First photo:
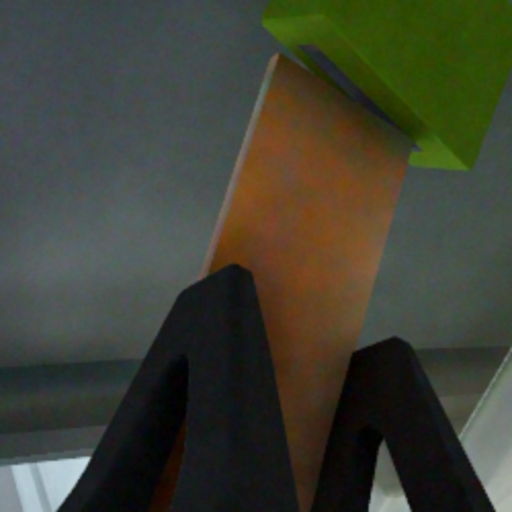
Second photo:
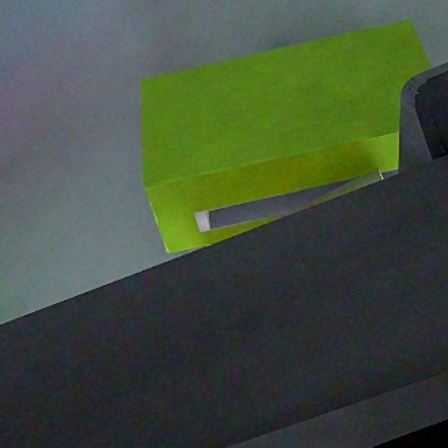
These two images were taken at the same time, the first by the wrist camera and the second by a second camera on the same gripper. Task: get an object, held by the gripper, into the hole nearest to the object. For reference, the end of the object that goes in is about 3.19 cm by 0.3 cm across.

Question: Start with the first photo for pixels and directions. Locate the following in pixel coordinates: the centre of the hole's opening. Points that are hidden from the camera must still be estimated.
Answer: (365, 102)
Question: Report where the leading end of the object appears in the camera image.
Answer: (346, 99)
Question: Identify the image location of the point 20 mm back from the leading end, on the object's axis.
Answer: (315, 198)
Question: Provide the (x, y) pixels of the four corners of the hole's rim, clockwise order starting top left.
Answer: (304, 51), (320, 50), (418, 147), (403, 146)
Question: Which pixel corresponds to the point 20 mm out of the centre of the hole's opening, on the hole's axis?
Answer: (324, 201)
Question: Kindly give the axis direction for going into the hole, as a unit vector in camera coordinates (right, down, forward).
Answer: [0.37, -0.92, 0.15]
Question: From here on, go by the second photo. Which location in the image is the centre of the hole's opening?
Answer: (304, 199)
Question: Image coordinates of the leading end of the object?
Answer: (293, 217)
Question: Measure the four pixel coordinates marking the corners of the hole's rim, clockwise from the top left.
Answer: (204, 211), (401, 168), (404, 186), (210, 229)
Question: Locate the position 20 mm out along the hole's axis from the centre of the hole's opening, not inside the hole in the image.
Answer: (322, 280)
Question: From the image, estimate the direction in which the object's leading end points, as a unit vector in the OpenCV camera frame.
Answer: [-0.09, -0.60, 0.79]
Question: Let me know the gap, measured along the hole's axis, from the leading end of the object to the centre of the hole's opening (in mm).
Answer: 0.8
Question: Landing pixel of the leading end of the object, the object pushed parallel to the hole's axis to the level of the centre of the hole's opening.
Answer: (293, 214)
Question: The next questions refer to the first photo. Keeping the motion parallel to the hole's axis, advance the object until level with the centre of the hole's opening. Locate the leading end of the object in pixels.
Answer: (347, 95)
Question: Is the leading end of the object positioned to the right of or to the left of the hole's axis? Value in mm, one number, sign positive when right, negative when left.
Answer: -3.5
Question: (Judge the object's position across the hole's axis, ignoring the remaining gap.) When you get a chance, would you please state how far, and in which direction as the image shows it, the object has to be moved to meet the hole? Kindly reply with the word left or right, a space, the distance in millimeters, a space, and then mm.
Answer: right 3.5 mm
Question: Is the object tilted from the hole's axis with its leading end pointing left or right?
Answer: left
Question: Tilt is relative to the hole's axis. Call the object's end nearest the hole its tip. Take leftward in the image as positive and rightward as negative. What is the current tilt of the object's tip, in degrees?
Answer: 5°
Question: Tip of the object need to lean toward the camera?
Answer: Yes
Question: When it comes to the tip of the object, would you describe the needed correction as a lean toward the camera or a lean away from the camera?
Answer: Toward
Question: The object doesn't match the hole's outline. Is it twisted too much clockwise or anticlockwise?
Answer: anticlockwise
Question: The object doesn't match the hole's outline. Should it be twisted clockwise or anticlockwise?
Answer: clockwise
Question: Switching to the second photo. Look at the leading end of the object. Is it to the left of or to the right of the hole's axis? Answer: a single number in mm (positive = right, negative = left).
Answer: -2.4
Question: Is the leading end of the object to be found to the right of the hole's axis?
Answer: no
